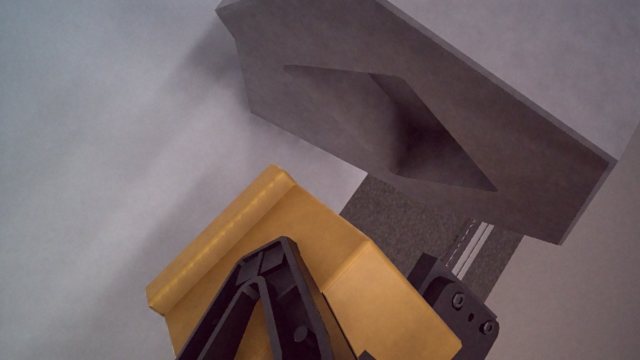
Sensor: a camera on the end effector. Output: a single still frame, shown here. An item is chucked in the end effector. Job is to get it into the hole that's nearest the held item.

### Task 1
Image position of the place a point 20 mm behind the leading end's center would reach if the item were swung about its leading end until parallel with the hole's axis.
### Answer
[326, 323]
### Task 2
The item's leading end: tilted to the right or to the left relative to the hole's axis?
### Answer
Right
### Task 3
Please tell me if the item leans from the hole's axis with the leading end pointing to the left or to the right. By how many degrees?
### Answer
12° right
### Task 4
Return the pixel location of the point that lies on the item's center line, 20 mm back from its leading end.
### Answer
[313, 312]
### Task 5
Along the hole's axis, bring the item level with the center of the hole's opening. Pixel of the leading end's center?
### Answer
[429, 154]
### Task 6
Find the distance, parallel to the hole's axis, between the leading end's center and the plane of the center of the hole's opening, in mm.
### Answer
31 mm
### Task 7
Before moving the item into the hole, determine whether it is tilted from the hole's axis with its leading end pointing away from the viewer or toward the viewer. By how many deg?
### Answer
1° toward
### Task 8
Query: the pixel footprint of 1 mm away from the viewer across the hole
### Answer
1.3
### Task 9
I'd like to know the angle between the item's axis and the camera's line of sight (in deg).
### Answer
86
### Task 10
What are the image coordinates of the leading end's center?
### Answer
[369, 253]
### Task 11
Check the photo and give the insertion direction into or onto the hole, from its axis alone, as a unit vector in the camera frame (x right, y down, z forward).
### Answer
[0.54, -0.83, 0.17]
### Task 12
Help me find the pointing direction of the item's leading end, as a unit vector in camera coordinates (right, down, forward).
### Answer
[0.70, -0.71, 0.12]
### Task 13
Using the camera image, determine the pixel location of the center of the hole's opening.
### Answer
[390, 132]
